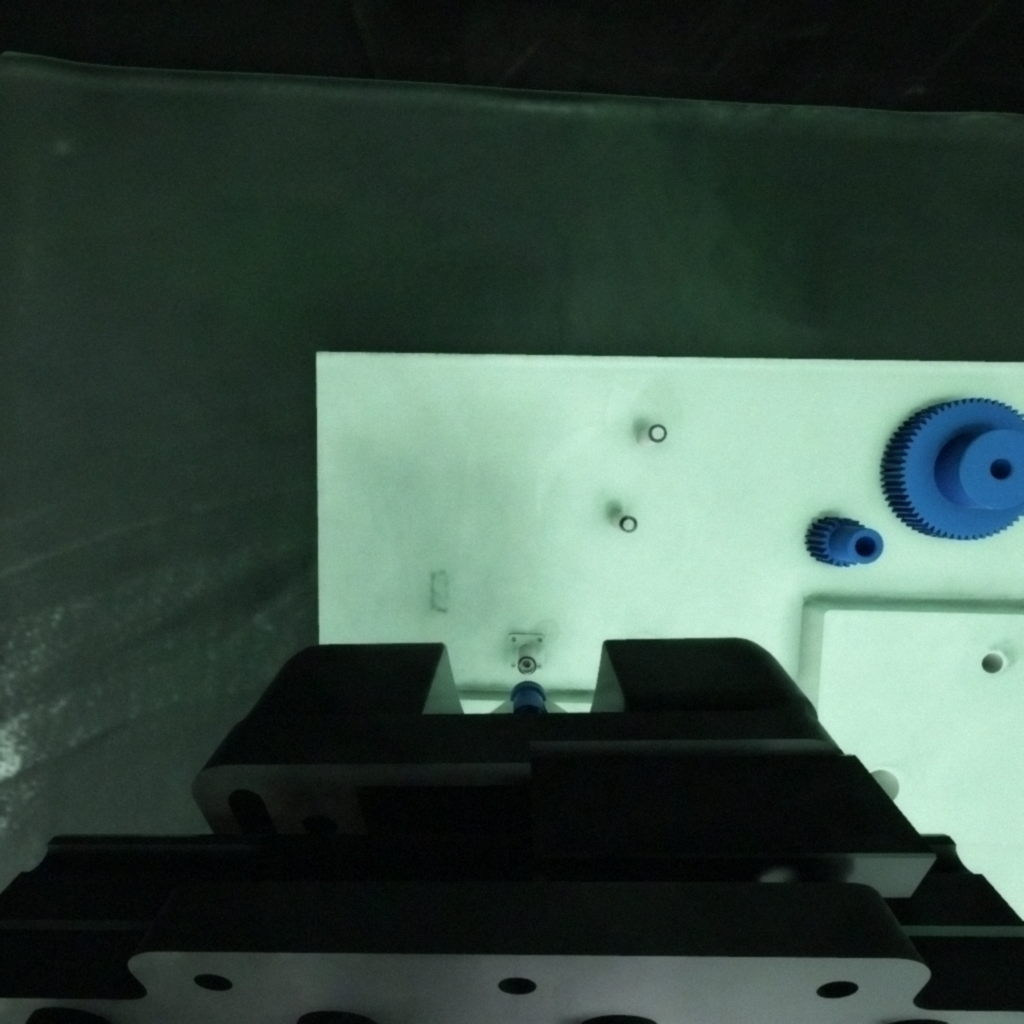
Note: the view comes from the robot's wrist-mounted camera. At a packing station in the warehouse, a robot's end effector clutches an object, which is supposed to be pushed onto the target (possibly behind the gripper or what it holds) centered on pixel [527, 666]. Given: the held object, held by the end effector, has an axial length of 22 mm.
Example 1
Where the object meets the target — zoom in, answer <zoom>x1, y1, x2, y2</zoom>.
<zoom>460, 620, 570, 730</zoom>
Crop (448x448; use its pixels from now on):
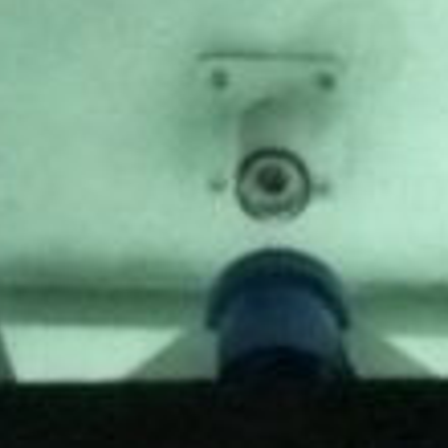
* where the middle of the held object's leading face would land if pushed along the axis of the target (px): (273, 224)
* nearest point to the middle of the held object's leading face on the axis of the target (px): (277, 272)
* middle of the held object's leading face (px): (277, 312)
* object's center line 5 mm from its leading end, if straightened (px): (279, 340)
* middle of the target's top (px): (273, 188)
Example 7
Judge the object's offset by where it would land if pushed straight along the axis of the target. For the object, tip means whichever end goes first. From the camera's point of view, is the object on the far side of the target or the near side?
The far side
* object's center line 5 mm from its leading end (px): (278, 344)
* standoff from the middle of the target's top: 18.2 mm
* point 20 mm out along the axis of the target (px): (277, 281)
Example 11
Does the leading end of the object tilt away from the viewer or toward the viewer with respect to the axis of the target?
toward
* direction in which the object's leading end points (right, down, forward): [0.03, -0.15, 0.99]
